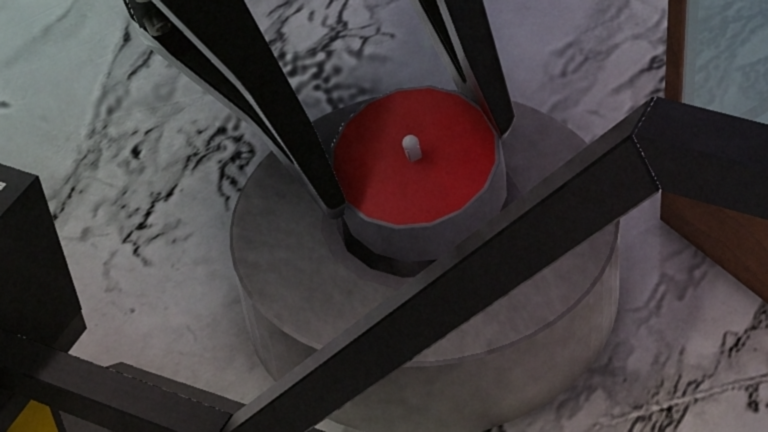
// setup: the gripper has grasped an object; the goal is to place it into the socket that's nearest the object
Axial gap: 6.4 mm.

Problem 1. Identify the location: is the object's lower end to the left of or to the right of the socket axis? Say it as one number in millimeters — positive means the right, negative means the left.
0.6
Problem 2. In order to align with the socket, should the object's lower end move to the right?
No
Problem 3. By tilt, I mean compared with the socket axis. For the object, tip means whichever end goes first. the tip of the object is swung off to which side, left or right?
right
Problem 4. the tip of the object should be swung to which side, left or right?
left
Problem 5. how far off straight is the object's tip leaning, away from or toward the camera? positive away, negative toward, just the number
+12°
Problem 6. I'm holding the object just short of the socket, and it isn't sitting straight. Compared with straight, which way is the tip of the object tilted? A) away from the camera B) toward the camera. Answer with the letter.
A
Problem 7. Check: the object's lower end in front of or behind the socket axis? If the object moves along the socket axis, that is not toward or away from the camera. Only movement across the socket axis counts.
Behind
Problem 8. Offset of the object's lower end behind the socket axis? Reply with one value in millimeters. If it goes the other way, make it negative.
1.6
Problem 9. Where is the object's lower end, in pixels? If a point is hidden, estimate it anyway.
(422, 189)
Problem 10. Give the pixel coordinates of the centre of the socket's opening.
(422, 214)
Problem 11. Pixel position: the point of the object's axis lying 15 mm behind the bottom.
(413, 152)
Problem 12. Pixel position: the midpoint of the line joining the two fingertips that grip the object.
(423, 172)
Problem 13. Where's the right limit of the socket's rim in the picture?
(509, 205)
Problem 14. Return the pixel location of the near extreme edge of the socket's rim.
(429, 277)
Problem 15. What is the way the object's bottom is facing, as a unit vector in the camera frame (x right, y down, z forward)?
[0.16, 0.53, 0.83]
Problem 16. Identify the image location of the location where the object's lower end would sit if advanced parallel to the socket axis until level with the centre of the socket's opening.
(425, 209)
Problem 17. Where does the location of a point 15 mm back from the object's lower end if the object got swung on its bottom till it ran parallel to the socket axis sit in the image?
(417, 140)
